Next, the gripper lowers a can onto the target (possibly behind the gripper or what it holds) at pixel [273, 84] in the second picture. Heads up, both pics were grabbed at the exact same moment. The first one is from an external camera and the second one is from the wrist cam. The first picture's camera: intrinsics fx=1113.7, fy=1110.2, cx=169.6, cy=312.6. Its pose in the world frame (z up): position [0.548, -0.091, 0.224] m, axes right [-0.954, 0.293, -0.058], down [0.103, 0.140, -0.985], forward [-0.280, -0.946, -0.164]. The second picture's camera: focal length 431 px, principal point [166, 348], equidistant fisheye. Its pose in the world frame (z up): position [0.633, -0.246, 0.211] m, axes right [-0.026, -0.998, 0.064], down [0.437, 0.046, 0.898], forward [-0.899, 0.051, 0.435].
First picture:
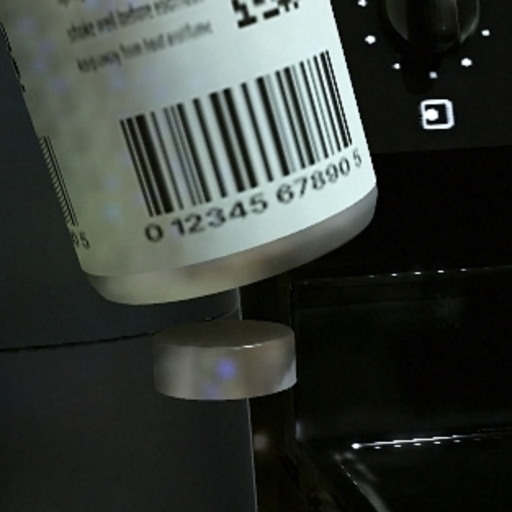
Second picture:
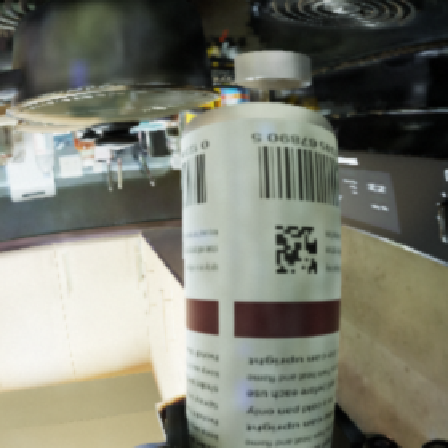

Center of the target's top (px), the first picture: [222, 331]
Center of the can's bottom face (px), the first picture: [235, 251]
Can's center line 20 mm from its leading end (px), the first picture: [203, 142]
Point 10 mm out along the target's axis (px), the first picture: [219, 277]
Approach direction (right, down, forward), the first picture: [0.06, 0.98, 0.16]
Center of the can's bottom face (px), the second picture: [257, 127]
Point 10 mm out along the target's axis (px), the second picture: [275, 112]
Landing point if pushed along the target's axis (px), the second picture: [255, 84]
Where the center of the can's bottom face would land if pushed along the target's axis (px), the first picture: [239, 336]
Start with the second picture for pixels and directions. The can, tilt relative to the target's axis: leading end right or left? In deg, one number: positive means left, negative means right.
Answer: 1
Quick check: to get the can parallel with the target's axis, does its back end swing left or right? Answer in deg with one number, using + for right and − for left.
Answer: -1
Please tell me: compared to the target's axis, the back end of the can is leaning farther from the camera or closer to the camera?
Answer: Closer
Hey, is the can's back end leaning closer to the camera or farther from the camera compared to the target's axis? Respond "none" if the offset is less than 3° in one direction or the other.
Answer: Closer
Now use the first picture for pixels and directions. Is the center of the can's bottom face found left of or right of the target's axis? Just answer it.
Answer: Right
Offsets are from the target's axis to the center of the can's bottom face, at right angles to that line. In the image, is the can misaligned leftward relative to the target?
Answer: No
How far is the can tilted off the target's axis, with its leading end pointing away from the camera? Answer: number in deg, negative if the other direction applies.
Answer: 7
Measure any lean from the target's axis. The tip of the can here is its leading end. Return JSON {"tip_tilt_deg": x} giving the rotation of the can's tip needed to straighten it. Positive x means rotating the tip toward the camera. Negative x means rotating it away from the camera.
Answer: {"tip_tilt_deg": 7}
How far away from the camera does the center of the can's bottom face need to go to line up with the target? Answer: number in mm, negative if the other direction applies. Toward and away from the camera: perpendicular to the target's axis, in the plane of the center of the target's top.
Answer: 5.3
